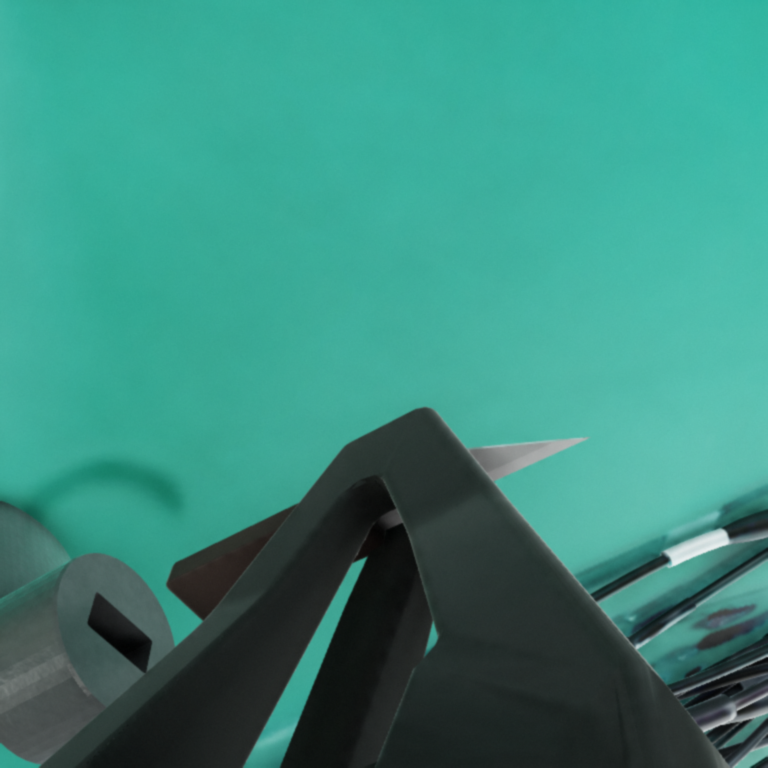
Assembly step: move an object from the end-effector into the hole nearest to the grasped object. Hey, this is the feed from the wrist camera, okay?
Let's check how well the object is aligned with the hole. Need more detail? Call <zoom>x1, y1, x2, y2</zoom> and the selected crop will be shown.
<zoom>40, 480, 300, 740</zoom>
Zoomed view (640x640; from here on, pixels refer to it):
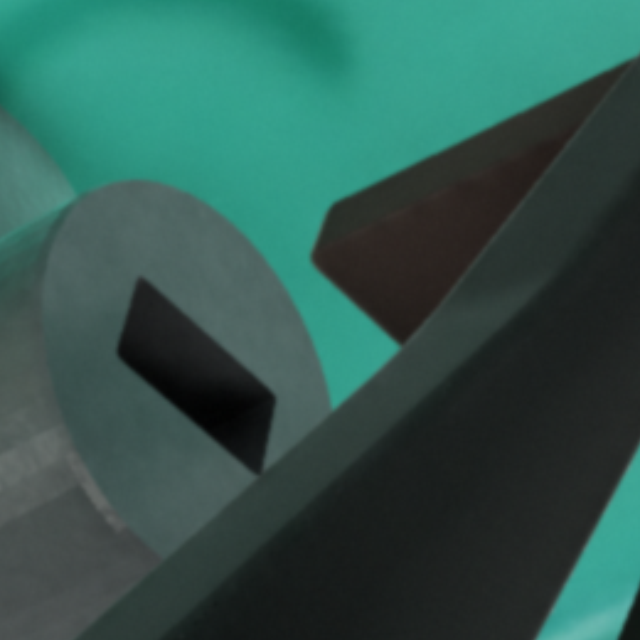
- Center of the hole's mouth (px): [199, 376]
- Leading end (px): [362, 289]
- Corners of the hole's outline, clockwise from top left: [138, 273], [276, 395], [260, 479], [115, 355]
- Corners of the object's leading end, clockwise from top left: [314, 211], [425, 315], [410, 365], [295, 260]
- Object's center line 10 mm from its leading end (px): [489, 230]
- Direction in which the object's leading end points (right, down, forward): [-0.83, 0.43, 0.36]
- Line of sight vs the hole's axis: 55.8°
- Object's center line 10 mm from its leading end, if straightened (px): [497, 217]
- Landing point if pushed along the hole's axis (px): [196, 376]
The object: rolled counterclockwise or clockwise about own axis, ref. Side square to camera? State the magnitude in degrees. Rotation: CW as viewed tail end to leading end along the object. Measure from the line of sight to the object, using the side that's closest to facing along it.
Counterclockwise, 34.9°
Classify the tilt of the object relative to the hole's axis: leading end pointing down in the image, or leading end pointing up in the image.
Up
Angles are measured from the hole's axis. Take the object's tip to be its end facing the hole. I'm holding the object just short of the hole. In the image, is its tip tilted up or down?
Up
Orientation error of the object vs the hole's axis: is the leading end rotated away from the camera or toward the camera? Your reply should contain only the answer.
Away
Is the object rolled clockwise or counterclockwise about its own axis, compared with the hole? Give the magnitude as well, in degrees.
Clockwise, 2.4°
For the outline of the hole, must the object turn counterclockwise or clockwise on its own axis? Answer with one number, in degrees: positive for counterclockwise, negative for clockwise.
2.4
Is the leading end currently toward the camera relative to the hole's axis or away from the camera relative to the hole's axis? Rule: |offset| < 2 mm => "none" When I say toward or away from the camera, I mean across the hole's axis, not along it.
none
